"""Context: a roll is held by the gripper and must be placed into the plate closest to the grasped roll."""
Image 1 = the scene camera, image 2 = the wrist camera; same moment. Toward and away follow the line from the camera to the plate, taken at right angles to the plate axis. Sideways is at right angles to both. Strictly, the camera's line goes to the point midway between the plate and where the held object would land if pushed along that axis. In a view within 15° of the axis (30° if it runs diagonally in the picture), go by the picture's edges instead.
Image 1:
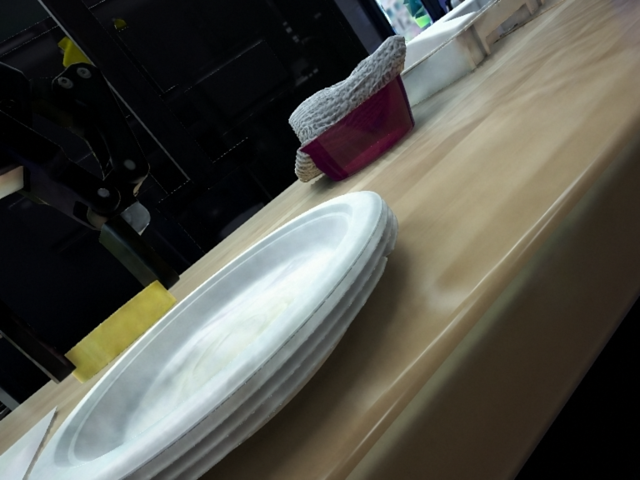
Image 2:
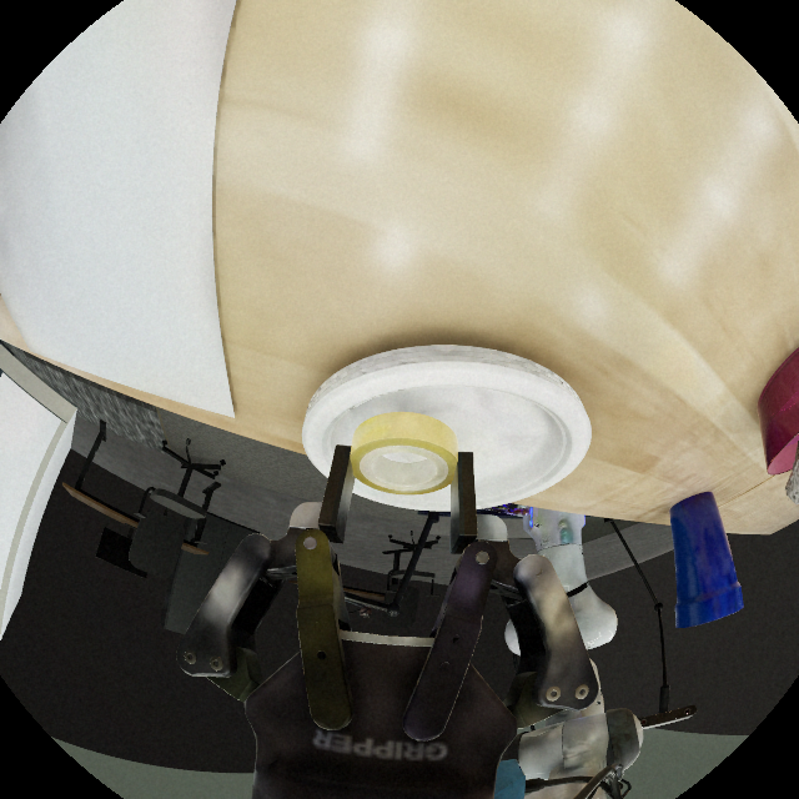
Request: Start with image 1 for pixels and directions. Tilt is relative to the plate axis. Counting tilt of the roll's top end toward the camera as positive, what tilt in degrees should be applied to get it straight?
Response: 5°
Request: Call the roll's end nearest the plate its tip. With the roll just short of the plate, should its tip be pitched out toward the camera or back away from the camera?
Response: Back away from the camera
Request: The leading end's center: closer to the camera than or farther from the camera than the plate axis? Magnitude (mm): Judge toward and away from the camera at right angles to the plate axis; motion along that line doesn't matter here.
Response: Farther, 25 mm
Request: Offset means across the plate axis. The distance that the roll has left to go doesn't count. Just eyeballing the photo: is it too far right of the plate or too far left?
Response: It's too far left.
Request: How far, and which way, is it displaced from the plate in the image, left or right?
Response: 31 mm left
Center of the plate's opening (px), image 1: [216, 305]
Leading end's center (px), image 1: [133, 339]
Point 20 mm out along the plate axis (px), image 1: [182, 268]
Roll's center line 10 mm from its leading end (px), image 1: [115, 322]
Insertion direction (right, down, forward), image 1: [0.59, 0.77, 0.24]
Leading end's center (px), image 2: [405, 445]
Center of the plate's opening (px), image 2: [448, 465]
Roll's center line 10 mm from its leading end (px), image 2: [403, 465]
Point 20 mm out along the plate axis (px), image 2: [447, 500]
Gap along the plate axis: 8 mm
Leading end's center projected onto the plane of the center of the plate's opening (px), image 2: [406, 429]
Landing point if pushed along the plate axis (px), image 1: [146, 353]
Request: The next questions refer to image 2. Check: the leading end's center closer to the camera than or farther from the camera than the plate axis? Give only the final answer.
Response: Closer
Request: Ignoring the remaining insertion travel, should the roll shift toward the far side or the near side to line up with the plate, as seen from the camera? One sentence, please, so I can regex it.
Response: It should shift toward the far side.
